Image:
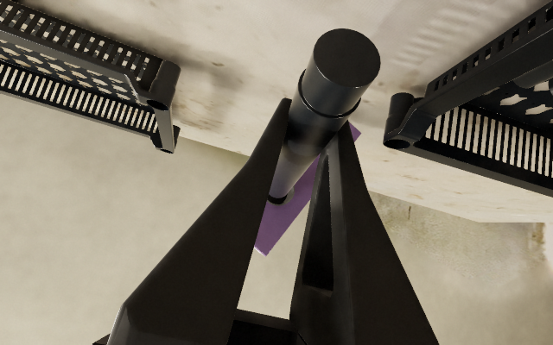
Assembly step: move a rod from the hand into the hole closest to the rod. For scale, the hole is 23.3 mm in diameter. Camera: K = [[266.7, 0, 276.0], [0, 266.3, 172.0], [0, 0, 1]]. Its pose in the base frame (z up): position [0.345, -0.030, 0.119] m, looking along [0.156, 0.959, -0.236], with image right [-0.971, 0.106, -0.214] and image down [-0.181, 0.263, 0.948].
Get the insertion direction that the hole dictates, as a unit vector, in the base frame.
[0.32, 0.95, 0.00]
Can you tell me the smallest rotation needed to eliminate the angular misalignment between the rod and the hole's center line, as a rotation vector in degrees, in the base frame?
[-2, 1, -7]
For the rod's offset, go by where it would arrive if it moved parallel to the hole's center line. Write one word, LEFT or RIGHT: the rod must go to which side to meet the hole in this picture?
RIGHT
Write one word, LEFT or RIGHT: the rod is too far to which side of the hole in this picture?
LEFT
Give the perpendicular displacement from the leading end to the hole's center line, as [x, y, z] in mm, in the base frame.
[-1.9, 0.6, 0.4]
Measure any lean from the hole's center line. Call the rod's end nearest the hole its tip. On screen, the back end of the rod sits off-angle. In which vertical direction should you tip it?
Down
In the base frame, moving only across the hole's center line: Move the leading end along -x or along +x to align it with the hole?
-x
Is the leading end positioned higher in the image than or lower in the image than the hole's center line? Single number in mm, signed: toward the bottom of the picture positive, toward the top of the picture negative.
-0.8
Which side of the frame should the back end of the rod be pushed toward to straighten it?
Right
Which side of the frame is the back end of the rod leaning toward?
Left
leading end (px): [277, 186]
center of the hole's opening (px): [278, 188]
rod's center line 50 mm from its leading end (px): [288, 166]
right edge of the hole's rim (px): [293, 188]
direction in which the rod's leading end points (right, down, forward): [-0.11, 0.26, 0.96]
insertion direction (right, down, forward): [-0.22, 0.19, 0.96]
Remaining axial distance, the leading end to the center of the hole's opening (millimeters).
Can't tell exactly from nearly end-on: about 0 to 15 mm. A side view would settle it.
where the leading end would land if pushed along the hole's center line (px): [275, 187]
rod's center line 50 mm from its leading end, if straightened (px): [298, 172]
